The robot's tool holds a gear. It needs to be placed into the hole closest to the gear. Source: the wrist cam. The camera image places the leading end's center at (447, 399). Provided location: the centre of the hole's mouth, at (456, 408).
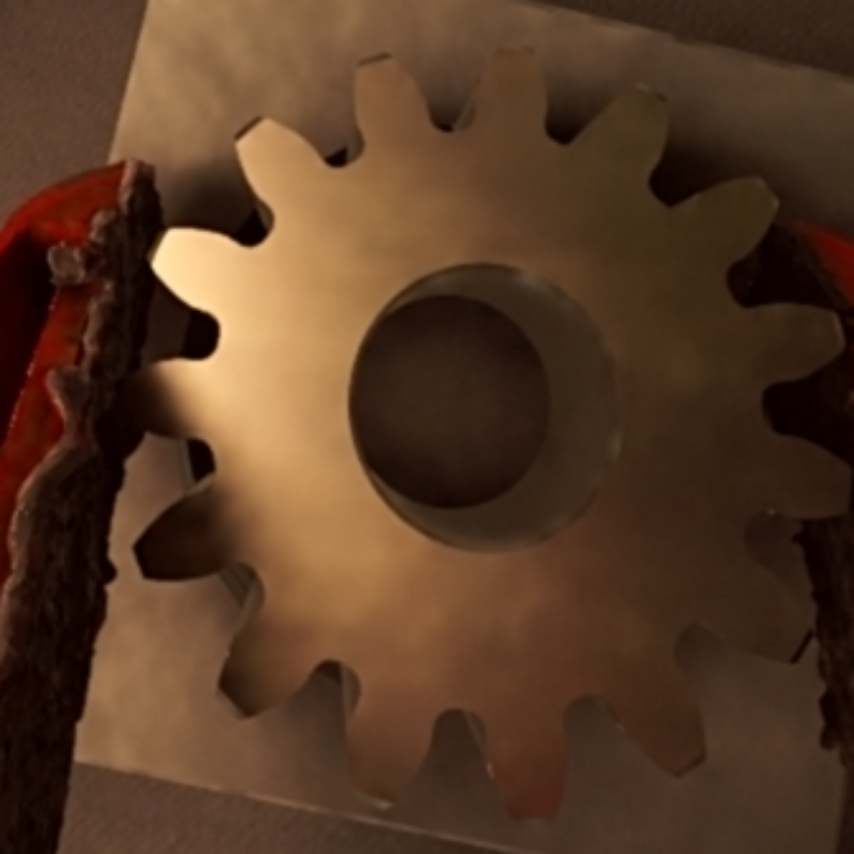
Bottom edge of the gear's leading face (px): (455, 720)
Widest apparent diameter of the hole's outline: 584 px
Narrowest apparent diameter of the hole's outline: 557 px
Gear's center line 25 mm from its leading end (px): (486, 403)

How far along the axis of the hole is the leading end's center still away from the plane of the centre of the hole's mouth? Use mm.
Hard to tell from nearly end-on: roughly 0 to 8 mm. A side view would settle it.

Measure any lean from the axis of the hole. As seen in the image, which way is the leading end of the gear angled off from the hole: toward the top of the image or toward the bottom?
bottom

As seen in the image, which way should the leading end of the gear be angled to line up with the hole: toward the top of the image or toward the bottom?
top

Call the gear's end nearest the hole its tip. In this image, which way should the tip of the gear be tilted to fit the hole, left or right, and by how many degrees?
Left, 4.0 degrees

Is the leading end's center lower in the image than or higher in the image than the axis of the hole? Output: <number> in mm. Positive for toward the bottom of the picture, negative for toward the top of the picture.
-1.4

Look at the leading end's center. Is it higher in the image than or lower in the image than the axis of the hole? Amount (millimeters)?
Higher, 1.4 mm

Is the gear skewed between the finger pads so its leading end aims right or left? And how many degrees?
Left, 0.6°
